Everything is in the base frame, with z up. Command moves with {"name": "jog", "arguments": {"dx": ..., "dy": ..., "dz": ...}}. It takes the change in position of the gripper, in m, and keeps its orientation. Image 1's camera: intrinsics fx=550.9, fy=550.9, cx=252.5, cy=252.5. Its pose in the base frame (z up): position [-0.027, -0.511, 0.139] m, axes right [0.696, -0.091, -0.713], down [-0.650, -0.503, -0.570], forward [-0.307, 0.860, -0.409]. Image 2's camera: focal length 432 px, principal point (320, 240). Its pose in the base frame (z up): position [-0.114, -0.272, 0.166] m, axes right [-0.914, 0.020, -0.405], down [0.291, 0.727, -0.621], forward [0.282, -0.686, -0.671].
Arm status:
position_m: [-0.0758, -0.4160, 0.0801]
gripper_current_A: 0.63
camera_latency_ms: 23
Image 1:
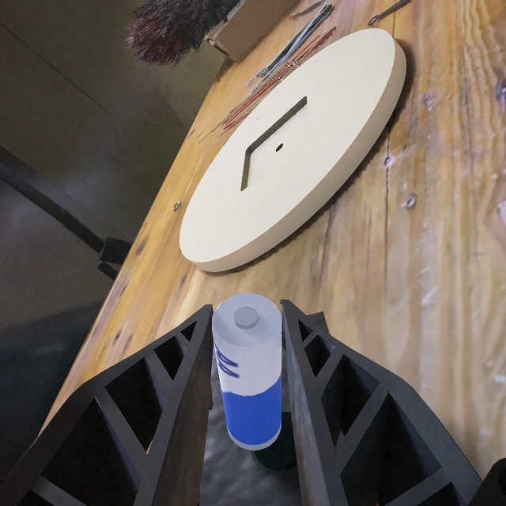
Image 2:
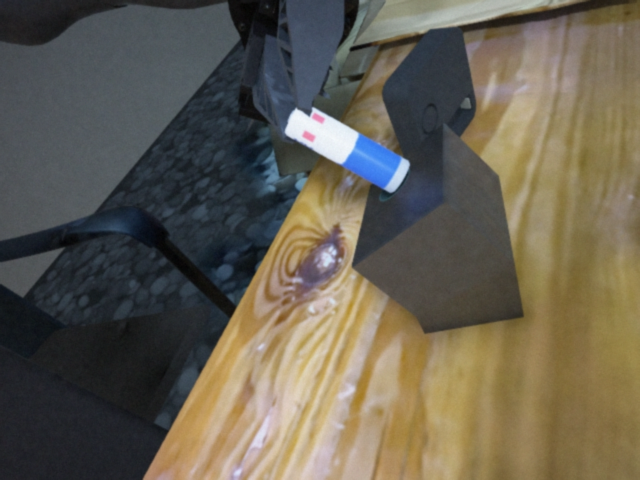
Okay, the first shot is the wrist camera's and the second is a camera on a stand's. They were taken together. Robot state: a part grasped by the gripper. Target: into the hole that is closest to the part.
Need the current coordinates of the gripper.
[-0.0758, -0.4160, 0.0801]
